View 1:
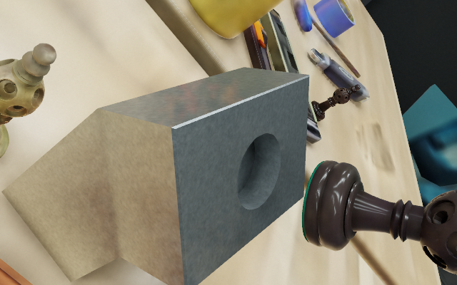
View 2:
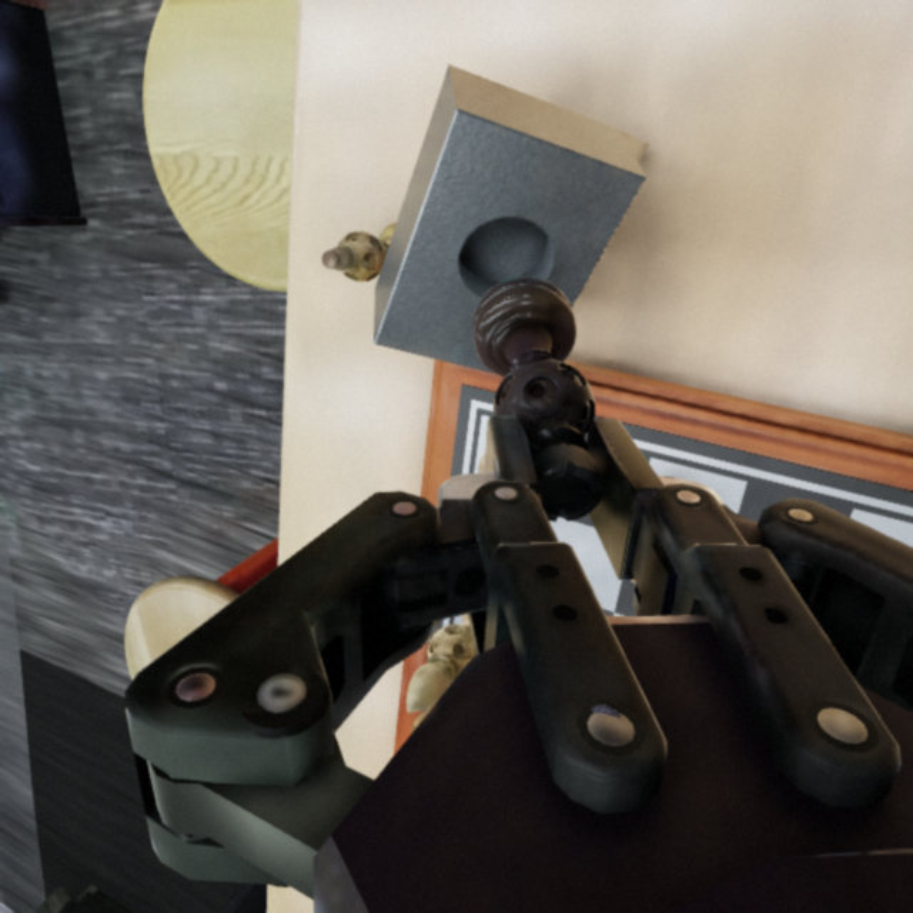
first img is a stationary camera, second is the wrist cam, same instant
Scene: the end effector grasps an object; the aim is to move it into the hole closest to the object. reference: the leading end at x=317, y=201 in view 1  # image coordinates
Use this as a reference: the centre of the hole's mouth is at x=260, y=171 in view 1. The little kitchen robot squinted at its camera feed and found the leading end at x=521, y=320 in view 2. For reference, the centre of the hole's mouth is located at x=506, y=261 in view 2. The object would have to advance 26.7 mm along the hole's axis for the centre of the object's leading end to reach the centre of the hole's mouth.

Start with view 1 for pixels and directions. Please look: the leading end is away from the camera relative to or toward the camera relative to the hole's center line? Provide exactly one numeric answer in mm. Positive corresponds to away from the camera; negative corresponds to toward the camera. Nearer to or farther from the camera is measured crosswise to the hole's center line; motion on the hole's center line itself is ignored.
-1

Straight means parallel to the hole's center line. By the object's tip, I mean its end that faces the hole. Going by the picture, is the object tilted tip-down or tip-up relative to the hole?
tip-down

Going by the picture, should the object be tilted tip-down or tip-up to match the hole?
tip-up

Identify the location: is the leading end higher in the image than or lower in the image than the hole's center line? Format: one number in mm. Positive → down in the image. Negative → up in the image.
4

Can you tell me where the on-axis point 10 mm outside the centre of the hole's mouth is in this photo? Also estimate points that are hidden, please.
x=282, y=178

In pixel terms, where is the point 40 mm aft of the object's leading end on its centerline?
x=444, y=228

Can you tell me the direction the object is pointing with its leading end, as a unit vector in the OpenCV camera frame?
[-0.84, -0.13, 0.53]

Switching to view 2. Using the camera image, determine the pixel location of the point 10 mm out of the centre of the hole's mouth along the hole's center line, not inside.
x=509, y=278

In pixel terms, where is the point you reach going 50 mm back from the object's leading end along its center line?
x=545, y=420

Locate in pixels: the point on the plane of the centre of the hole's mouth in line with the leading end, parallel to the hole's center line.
x=510, y=272

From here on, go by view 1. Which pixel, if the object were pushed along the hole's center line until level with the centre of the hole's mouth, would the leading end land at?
x=255, y=181
